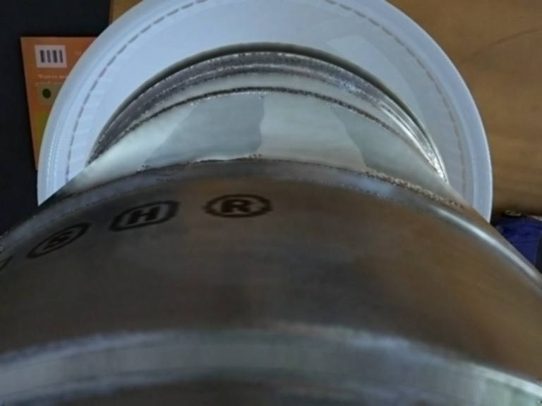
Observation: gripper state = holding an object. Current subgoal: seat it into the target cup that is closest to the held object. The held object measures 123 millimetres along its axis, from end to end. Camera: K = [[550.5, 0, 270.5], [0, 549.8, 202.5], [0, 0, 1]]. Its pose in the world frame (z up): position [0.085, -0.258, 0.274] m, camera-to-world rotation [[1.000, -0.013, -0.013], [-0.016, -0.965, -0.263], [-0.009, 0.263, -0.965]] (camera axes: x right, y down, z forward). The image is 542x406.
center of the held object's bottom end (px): [264, 235]
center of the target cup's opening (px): [264, 211]
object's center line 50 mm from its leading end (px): [259, 332]
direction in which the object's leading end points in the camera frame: [0.01, -0.27, 0.96]
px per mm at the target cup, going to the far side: 3.8
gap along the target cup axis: 1.3 mm
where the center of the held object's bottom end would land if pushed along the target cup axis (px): [264, 234]
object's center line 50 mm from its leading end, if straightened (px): [258, 330]
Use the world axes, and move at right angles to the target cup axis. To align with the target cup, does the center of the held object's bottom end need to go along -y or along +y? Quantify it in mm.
+y, 6.2 mm
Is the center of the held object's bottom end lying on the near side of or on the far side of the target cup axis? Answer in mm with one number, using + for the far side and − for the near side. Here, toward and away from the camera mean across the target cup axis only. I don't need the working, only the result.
6.2
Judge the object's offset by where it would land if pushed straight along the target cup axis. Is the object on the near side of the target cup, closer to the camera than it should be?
No
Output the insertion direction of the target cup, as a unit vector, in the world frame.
[0.00, 0.00, -1.00]
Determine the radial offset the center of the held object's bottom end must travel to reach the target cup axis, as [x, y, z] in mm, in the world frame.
[0.0, 6.2, 0.0]
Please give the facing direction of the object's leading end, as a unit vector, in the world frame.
[0.00, 0.00, -1.00]
